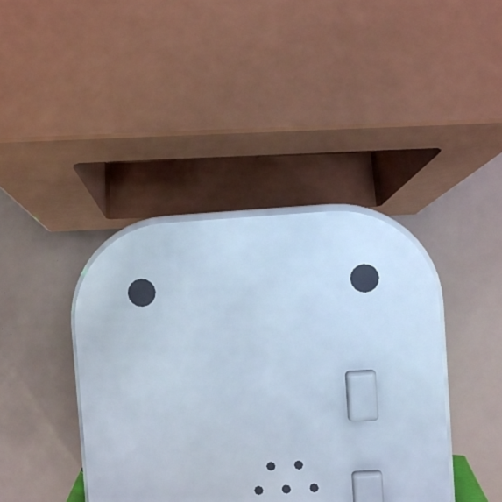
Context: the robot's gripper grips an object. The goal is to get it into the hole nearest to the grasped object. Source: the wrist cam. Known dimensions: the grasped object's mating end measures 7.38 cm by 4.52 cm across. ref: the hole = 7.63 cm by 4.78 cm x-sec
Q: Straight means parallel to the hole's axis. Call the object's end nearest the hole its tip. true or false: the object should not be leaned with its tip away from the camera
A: false
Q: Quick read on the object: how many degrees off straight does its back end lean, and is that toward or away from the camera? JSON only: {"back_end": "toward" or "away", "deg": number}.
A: {"back_end": "away", "deg": 13}
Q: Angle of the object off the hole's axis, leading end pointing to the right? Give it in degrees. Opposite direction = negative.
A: 0
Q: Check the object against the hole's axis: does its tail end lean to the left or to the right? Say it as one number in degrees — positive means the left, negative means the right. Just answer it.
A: 0
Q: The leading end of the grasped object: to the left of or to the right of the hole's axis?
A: left
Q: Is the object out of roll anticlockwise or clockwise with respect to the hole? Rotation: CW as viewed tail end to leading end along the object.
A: anticlockwise
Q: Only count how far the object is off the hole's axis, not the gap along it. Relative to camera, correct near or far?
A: Far
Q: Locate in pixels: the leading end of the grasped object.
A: [249, 211]
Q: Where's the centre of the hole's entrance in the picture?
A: [251, 188]
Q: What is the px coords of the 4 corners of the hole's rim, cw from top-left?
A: [70, 163], [445, 147], [379, 206], [106, 219]
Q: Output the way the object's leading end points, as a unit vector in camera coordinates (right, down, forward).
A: [-0.07, -1.00, -0.04]
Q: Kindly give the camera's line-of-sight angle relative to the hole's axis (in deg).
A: 74°
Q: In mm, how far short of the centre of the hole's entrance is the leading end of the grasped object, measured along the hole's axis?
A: 6.6 mm
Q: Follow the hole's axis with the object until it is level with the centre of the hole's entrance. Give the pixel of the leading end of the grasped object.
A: [247, 184]
